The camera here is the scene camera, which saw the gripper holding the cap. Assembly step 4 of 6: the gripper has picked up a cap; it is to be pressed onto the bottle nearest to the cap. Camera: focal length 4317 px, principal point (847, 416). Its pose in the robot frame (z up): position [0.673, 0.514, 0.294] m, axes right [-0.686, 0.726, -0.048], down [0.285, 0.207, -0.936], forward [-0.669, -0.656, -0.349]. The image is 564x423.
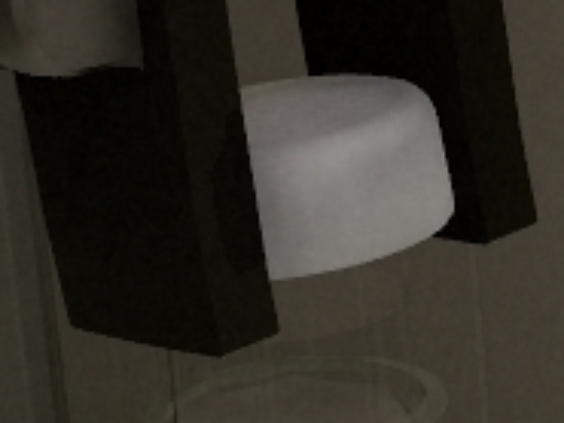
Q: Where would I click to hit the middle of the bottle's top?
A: (286, 302)
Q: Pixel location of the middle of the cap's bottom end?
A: (301, 234)
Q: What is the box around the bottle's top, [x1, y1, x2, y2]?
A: [162, 263, 408, 342]
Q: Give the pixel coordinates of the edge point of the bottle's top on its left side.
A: (162, 313)
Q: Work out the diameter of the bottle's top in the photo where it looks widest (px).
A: 247
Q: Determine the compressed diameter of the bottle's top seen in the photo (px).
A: 77
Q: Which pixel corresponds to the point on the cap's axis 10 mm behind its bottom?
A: (282, 129)
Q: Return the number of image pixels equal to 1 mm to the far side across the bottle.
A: 3.4
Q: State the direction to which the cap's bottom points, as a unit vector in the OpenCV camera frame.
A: [0.13, 0.94, 0.32]
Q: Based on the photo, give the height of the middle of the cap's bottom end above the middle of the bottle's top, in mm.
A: 6
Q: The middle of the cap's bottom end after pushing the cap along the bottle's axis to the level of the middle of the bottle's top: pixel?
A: (307, 301)
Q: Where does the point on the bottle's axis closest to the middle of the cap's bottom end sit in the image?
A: (279, 235)
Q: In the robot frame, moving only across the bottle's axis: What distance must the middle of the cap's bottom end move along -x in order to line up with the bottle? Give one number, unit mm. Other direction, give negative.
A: -1
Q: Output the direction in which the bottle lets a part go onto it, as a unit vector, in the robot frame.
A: [0.00, 0.00, -1.00]
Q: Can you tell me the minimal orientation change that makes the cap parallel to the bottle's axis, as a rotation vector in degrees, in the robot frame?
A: [-4, -2, 0]
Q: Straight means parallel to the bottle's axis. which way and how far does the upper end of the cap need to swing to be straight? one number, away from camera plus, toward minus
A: -2°
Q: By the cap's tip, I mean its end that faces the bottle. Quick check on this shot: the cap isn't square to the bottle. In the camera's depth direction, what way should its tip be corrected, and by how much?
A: Away from the camera, 2°
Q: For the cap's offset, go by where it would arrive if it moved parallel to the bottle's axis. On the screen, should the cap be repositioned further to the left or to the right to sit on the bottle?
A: It should be repositioned further to the left.
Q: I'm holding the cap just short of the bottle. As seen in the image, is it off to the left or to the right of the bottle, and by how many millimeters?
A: To the right, 2 mm
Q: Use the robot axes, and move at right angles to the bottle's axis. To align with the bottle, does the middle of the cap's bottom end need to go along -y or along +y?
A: -y
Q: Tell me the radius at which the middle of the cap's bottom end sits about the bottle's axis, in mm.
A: 2
